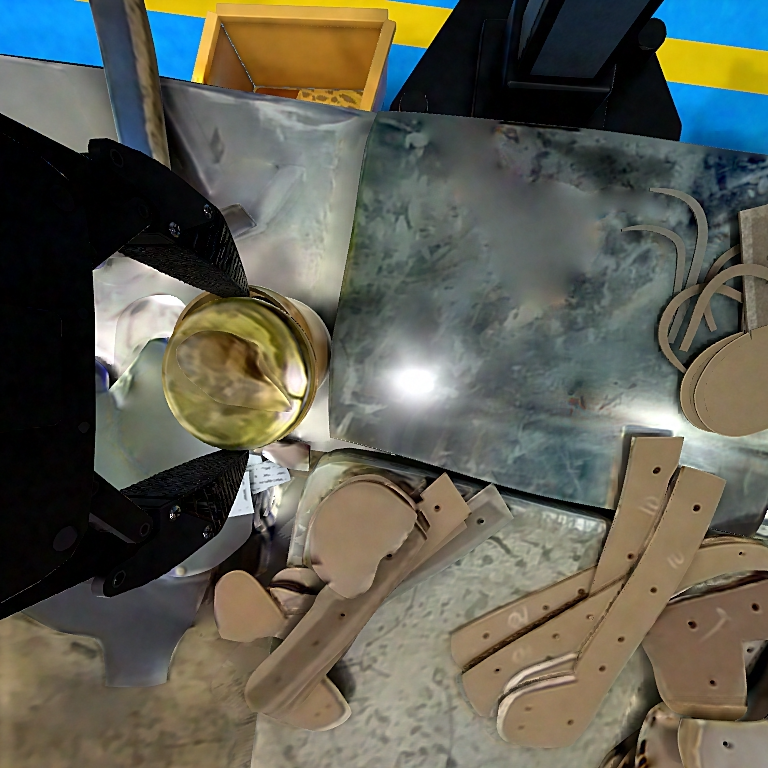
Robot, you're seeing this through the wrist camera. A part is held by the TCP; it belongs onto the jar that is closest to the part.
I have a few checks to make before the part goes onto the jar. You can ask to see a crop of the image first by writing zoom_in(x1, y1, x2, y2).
zoom_in(140, 240, 430, 530)
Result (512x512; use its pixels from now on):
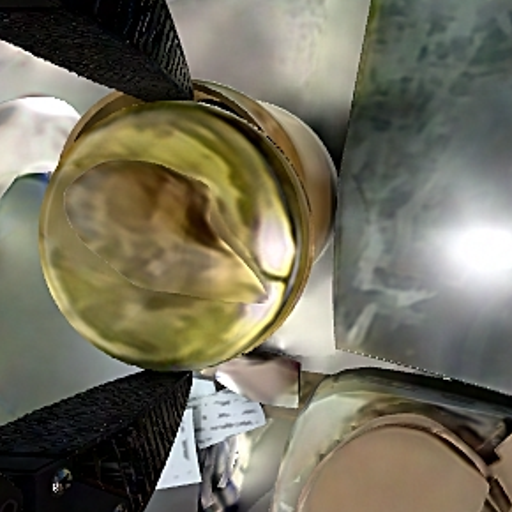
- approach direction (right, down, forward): [0.04, -0.12, 0.99]
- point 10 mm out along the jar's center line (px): (153, 200)
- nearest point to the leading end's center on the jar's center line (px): (156, 200)
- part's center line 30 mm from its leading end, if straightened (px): (132, 246)
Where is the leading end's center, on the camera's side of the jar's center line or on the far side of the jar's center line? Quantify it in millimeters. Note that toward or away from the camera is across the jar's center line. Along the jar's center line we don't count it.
camera's side, 7.6 mm
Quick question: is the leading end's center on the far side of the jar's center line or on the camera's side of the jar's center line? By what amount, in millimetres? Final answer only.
camera's side, 7.6 mm
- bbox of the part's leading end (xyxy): [58, 105, 315, 367]
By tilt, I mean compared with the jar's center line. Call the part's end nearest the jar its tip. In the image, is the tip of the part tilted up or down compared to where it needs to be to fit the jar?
down
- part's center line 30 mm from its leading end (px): (131, 235)
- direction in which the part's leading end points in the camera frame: [0.05, -0.01, 1.00]
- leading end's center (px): (185, 237)
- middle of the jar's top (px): (169, 199)
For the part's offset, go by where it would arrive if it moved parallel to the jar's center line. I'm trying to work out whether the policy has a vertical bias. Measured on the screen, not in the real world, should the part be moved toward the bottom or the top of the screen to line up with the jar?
Top
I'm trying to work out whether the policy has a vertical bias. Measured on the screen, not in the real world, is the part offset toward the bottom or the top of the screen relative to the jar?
Bottom
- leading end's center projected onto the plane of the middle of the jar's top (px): (197, 234)
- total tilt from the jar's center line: 6°
